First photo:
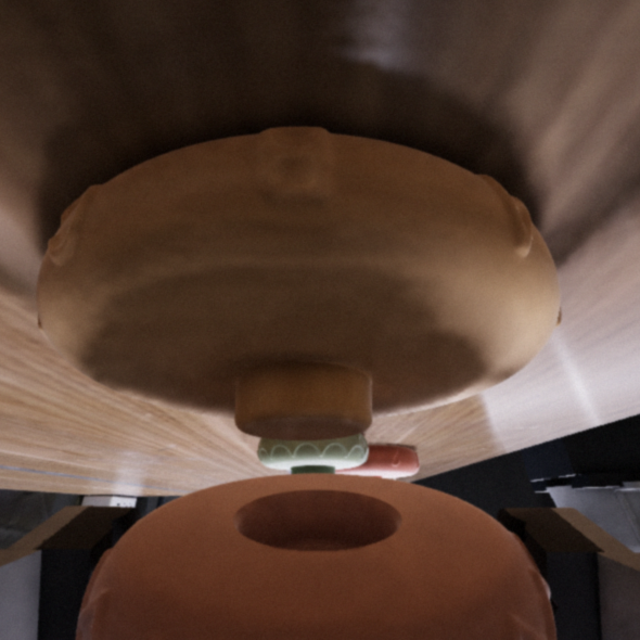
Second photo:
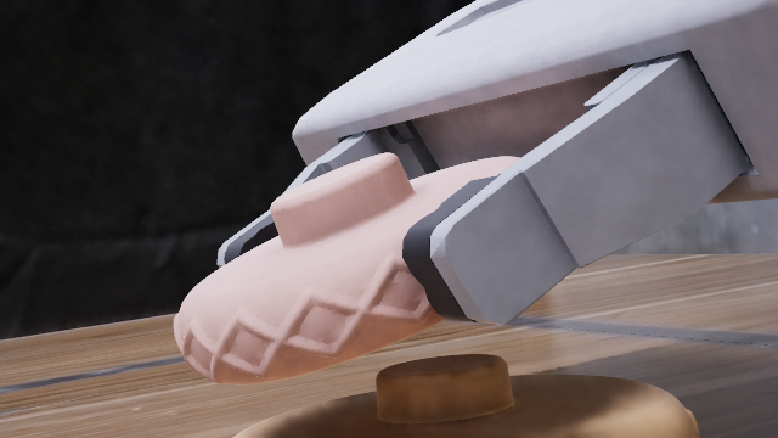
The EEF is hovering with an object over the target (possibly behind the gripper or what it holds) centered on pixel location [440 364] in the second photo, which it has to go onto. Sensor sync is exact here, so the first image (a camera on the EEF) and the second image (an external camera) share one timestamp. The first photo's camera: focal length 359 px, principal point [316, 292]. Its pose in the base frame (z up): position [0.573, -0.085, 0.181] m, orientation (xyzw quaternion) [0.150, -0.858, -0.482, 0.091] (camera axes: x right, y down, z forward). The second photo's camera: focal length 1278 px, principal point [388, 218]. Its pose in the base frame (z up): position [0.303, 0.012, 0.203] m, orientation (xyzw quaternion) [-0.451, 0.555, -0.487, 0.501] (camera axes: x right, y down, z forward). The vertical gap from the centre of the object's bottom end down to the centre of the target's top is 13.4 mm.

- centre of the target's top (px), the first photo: [303, 430]
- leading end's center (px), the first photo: [317, 513]
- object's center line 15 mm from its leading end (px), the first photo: [317, 604]
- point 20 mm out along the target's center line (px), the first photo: [302, 563]
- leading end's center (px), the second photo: [385, 304]
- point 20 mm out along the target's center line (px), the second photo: [428, 262]
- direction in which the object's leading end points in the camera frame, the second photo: [0.38, 0.91, 0.14]
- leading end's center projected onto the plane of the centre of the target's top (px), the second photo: [393, 374]
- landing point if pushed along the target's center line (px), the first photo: [316, 440]
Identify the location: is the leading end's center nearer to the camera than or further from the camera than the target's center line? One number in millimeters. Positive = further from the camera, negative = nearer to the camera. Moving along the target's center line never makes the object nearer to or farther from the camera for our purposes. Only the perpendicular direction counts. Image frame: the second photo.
-7.1
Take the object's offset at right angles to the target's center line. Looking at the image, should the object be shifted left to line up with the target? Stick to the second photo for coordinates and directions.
No
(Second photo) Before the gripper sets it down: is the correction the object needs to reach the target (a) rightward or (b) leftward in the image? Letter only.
a
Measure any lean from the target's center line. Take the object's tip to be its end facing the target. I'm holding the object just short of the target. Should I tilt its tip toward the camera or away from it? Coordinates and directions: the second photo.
Toward the camera.
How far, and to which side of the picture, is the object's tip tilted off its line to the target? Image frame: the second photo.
16° to the right
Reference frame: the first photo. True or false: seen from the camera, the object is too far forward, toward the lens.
False
